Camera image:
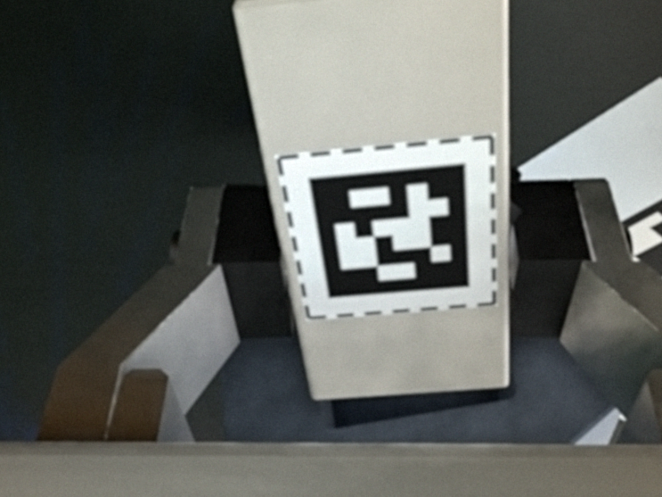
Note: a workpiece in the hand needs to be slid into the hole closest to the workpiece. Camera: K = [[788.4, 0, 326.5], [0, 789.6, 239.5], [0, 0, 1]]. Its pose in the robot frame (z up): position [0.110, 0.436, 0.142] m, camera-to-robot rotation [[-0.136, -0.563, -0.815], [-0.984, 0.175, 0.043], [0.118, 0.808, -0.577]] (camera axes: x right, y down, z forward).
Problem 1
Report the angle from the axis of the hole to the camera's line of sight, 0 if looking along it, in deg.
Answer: 28
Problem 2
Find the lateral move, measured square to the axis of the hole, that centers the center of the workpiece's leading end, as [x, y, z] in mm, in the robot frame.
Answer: [0.0, -0.3, -6.3]
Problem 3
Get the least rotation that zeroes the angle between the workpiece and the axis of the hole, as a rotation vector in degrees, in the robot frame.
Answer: [0, -20, 2]
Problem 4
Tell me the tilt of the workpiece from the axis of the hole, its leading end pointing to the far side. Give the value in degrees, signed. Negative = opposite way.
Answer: -20
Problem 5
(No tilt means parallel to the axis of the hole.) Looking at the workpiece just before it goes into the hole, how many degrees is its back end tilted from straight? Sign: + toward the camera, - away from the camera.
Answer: -20°
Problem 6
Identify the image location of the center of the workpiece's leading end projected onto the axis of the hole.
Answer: (400, 298)
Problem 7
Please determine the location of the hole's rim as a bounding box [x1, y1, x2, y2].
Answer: [303, 236, 520, 430]
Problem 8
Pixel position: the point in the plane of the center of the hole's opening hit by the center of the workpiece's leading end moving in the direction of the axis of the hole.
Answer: (408, 358)
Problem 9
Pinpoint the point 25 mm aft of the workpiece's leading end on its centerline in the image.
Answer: (392, 205)
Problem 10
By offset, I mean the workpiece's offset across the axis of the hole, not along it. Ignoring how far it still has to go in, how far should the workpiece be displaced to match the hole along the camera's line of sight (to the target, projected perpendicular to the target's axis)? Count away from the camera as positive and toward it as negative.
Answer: +6.3 mm
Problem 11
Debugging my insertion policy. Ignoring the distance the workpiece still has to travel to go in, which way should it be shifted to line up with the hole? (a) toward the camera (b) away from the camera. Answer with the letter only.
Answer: b
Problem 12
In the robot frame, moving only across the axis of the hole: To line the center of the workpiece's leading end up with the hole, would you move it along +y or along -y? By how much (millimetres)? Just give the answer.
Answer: 0.3 mm -y
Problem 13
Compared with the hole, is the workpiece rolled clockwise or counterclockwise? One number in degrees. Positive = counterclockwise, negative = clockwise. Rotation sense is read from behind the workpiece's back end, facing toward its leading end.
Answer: -6
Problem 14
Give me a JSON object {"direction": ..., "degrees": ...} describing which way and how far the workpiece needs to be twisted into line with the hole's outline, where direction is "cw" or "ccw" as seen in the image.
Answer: {"direction": "ccw", "degrees": 6}
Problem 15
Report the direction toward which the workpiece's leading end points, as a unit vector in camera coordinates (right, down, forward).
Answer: [0.13, 0.81, 0.57]
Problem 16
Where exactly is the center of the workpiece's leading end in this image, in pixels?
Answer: (404, 330)
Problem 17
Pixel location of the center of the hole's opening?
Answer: (403, 327)
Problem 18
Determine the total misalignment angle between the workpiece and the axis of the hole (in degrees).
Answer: 20
